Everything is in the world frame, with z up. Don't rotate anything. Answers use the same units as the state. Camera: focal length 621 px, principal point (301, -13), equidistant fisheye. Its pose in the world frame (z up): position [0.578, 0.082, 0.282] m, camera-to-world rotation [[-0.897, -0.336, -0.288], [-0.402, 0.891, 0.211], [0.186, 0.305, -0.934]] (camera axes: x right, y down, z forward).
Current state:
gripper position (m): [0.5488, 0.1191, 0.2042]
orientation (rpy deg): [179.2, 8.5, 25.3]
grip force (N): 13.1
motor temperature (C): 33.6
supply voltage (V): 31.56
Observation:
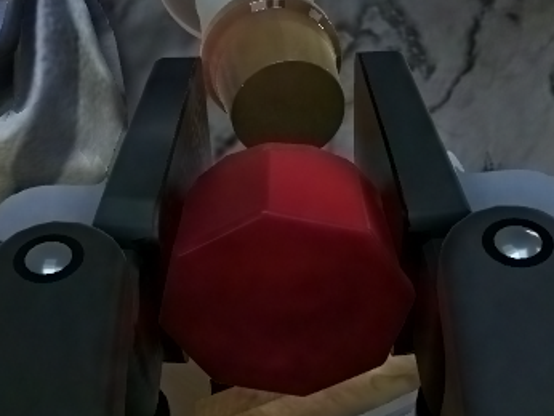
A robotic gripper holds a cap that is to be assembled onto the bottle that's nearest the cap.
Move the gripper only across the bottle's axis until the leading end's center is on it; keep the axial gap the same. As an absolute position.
[0.5431, 0.1180, 0.2042]
